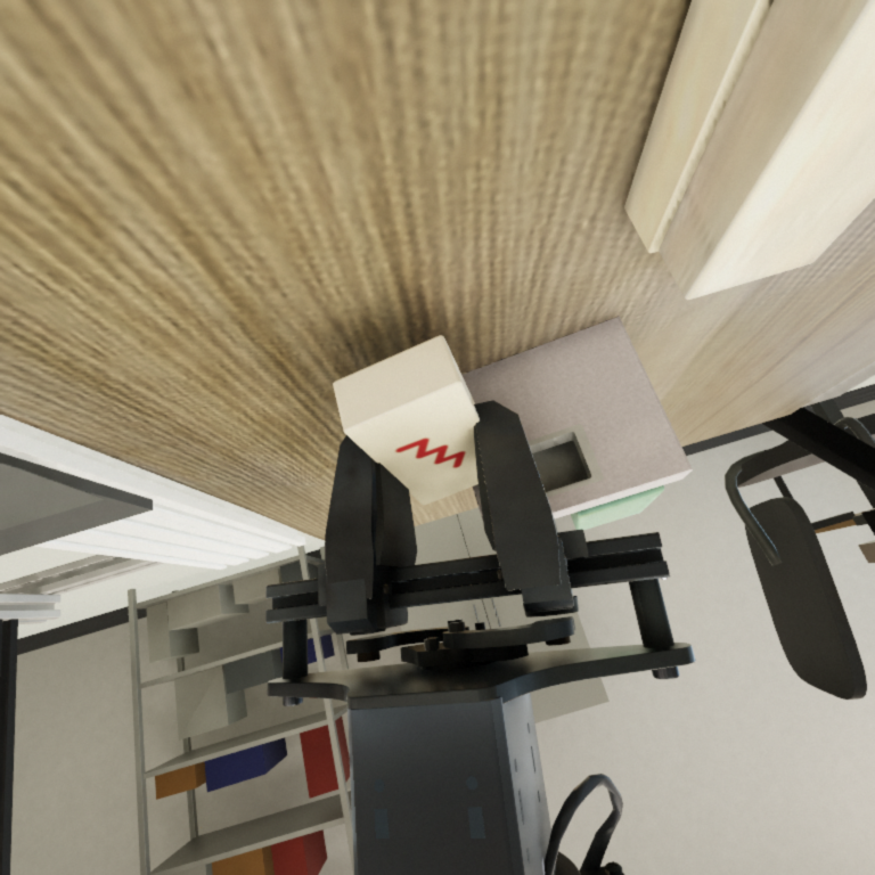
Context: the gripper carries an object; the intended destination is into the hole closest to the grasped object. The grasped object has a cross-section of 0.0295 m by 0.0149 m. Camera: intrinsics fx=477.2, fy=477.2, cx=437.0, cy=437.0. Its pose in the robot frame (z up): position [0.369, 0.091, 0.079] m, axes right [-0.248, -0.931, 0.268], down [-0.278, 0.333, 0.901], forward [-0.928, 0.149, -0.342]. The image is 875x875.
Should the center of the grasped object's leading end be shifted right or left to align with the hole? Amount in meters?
0.0264 m right
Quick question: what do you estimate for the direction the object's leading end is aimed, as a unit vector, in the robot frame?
[-0.99, 0.01, 0.14]
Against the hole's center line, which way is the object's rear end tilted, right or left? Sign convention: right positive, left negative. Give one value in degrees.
-2
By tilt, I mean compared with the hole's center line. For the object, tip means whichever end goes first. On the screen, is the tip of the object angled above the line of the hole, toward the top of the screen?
No
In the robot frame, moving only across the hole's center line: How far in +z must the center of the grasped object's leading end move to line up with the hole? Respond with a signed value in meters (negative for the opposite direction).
0.0075
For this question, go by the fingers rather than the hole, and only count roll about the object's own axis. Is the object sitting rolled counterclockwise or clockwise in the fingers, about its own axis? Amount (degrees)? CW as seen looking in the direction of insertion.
13° counterclockwise
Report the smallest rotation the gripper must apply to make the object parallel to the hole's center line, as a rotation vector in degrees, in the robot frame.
[0, -8, 0]
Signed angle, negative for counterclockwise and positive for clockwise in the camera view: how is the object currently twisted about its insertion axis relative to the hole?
-4°
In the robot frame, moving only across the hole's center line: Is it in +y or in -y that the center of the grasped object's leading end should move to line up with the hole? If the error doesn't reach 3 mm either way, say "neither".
-y
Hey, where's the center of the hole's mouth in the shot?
[537, 468]
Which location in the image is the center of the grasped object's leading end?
[457, 471]
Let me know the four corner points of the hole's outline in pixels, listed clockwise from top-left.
[485, 461], [573, 431], [592, 477], [499, 507]
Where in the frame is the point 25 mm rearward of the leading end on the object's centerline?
[436, 442]
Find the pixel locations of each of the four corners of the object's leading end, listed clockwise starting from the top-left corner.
[411, 468], [490, 436], [505, 474], [423, 506]
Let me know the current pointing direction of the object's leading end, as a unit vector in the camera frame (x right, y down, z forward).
[0.27, 0.40, 0.87]
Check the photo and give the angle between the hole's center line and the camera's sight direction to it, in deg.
13
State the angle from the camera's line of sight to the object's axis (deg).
25
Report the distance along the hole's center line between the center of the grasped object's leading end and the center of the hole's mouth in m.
Can't tell exactly from nearly end-on: probably 0.0000 to 0.0070 m. A side view would settle it.
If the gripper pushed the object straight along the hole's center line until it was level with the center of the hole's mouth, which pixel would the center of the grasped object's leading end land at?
[458, 472]
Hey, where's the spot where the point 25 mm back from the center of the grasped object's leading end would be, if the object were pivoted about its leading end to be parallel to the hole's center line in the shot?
[439, 452]
